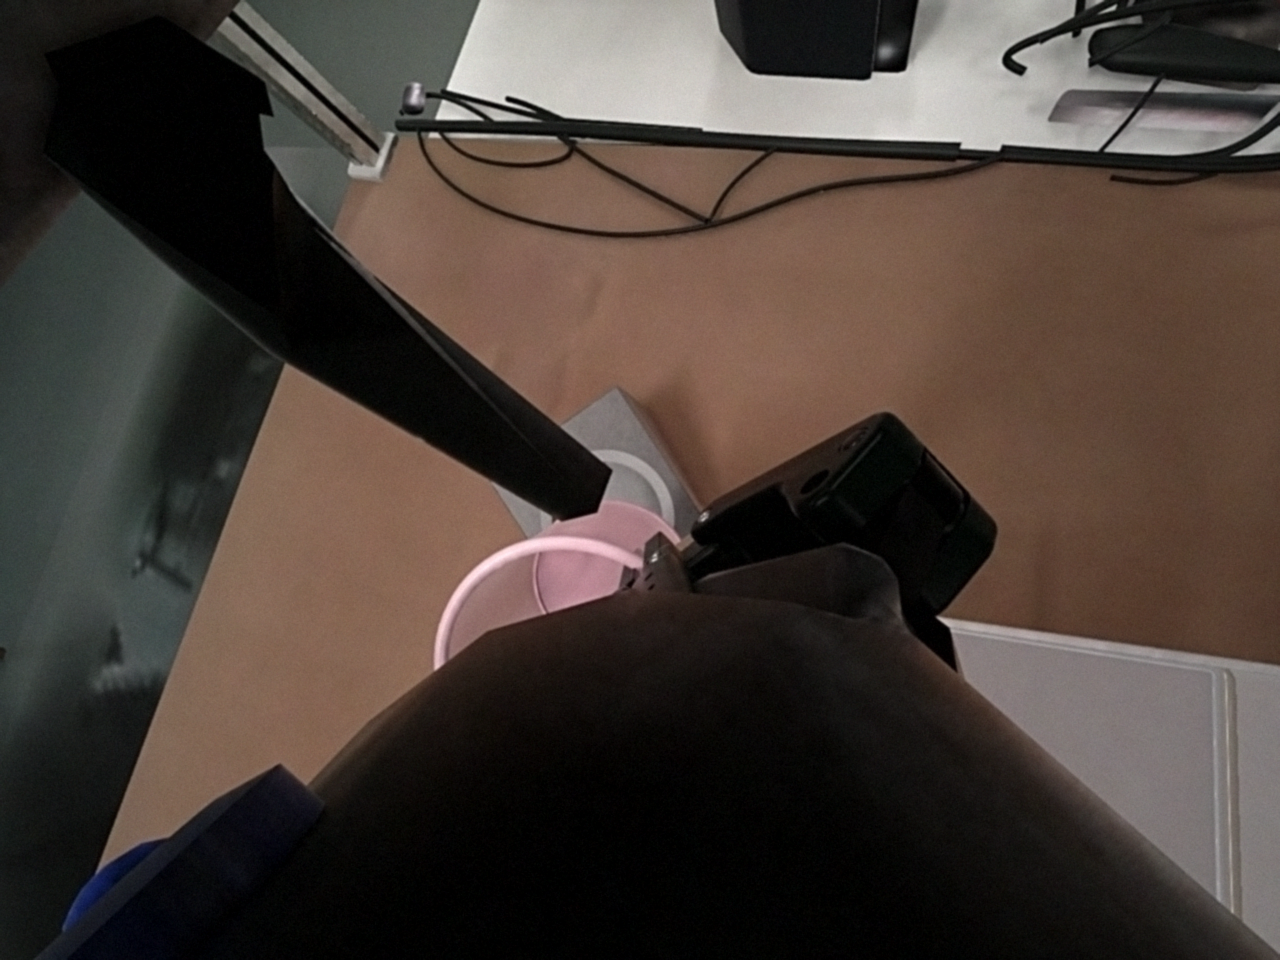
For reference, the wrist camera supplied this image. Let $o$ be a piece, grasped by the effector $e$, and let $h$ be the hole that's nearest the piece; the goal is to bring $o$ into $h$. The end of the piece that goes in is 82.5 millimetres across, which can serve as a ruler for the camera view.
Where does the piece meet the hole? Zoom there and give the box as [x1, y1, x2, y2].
[440, 380, 790, 730]
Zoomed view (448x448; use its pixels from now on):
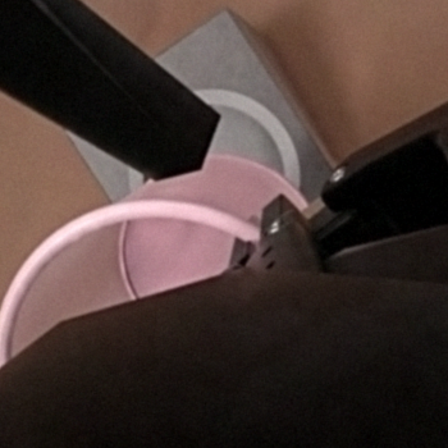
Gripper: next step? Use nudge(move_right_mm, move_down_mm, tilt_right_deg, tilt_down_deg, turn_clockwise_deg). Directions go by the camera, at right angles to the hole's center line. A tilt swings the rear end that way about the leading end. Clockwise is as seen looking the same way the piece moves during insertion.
nudge(-25.5, -13.9, -2, -3, 0)
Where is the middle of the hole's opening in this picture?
(212, 176)
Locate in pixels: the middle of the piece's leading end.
(221, 252)
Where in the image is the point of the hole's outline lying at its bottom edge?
(213, 247)
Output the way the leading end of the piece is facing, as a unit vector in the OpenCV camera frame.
[0.09, -0.13, 0.99]
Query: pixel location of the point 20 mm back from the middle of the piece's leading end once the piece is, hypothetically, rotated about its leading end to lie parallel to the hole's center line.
(210, 267)
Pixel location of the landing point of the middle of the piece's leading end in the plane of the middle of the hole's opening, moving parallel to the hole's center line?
(256, 201)
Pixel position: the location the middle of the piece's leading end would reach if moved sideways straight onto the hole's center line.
(159, 217)
